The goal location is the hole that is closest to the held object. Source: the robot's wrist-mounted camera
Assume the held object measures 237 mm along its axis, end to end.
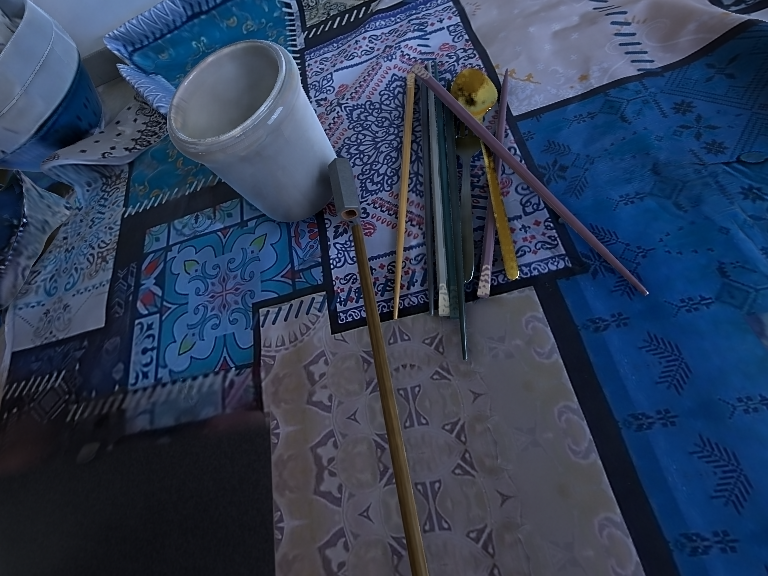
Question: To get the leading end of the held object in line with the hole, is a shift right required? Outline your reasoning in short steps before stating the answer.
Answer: Leading end at [356, 227], hole at [349, 214]
Gap along the axis ≈ 14.3 mm
Pushed straight in, it lands at [352, 210]
Its miss has a component of 3.9 px right
Scale that way ≈ 1.39 px/mm
Offset = 3.9 / 1.39 = 2.8 mm
So: No

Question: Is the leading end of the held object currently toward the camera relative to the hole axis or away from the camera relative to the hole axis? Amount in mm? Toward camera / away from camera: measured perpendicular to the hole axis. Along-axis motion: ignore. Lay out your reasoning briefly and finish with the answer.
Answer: Leading end at [356, 227], hole at [349, 214]
Gap along the axis ≈ 14.3 mm
Pushed straight in, it lands at [352, 210]
Its miss has a component of 2.9 px toward the camera
Scale that way ≈ 0.85 px/mm
Offset = 2.9 / 0.85 = 3.4 mm
So: Toward, 3.4 mm

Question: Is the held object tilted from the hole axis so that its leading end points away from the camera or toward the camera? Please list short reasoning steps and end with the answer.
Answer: Leading end at [356, 227]
50 mm back along its center line: [367, 287]
If it were straight, that would be at [370, 293]
The difference has a component of 5.2 px toward the camera
At about 0.56 px/mm, that's 5.2 / 0.56 = 9.3 mm
Its back end leans asin(9.3 / 50) = 11° that way, so its leading end points away from the camera
So: Away

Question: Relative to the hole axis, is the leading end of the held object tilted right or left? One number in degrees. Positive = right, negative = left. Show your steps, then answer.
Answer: Leading end at [356, 227]
50 mm back along its center line: [367, 287]
If it were straight, that would be at [370, 293]
The difference has a component of 1.5 px left
At about 1.61 px/mm, that's 1.5 / 1.61 = 0.9 mm
Its back end leans asin(0.9 / 50) = 1° that way, so its leading end points right
So: 1
